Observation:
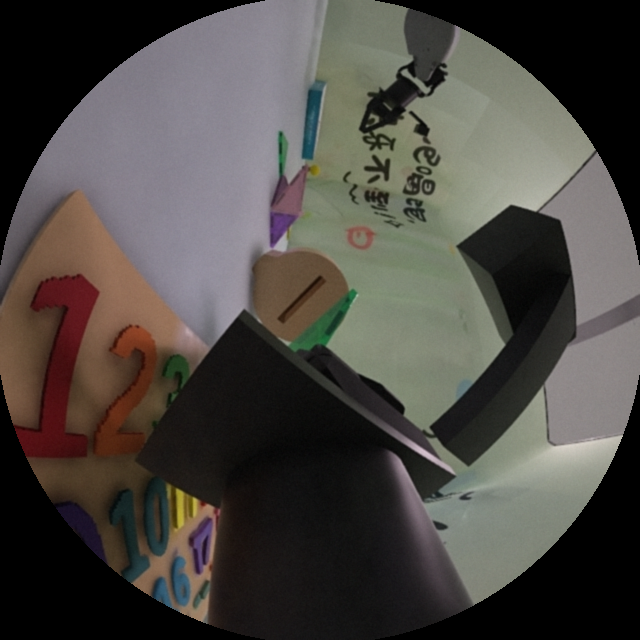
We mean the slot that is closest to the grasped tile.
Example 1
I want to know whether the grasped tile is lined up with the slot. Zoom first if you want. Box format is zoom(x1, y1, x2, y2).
zoom(210, 210, 400, 400)
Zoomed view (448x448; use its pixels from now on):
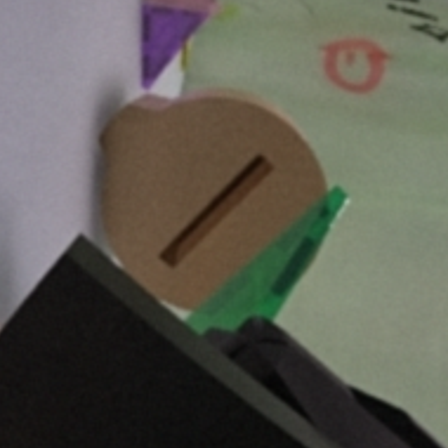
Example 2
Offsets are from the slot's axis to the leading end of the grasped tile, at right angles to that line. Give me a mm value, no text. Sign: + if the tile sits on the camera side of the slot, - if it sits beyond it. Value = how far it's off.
16
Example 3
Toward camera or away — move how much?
16 mm away from the camera.
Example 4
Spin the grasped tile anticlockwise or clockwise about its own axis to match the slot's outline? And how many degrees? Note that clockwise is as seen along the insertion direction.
1° anticlockwise
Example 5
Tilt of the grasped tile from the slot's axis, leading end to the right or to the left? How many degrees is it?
2° right
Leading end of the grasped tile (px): (261, 260)
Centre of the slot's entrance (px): (214, 213)
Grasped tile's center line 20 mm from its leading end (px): (261, 290)
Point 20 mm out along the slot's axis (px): (211, 226)
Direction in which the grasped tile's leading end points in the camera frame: [0.01, -0.43, 0.90]
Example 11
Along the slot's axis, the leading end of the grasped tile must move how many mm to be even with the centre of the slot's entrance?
Unclear from this far: roughly 77 to 105 mm. A closer look would settle it.
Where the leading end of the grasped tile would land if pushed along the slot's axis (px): (255, 184)
